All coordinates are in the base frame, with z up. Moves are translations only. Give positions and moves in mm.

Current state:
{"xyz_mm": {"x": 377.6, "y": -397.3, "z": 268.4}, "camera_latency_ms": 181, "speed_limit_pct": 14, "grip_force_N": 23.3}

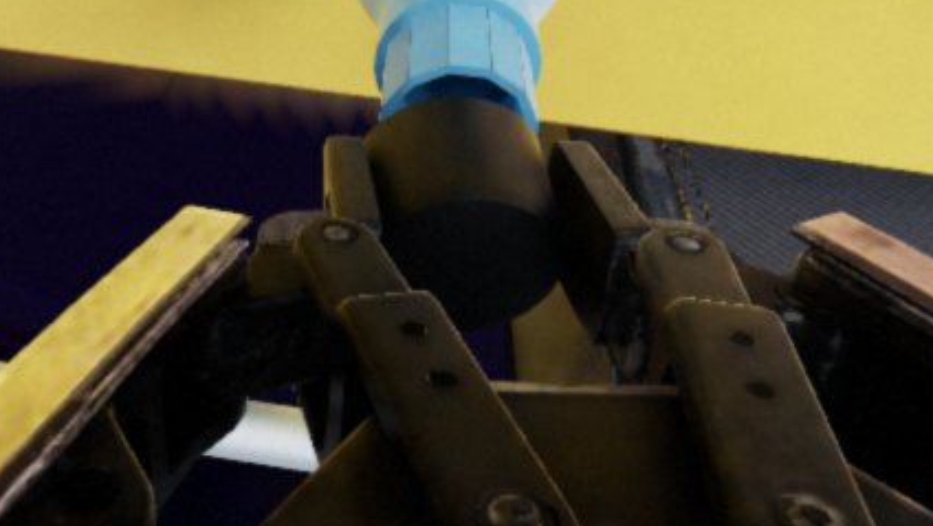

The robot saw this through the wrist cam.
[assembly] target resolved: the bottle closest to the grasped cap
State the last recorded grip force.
23.3 N
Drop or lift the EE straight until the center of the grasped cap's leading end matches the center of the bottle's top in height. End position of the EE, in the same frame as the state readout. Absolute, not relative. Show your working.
Now at {"x": 377.6, "y": -397.3, "z": 268.4}
Move by {"x": 0.0, "y": 0.0, "z": -5.4}
x: 377.6 + 0.0 = 377.6
y: -397.3 + 0.0 = -397.3
z: 268.4 - 5.4 = 263.0
=> {"x": 377.6, "y": -397.3, "z": 263.0}
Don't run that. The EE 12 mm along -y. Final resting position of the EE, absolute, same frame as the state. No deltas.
{"x": 377.6, "y": -409.3, "z": 268.4}
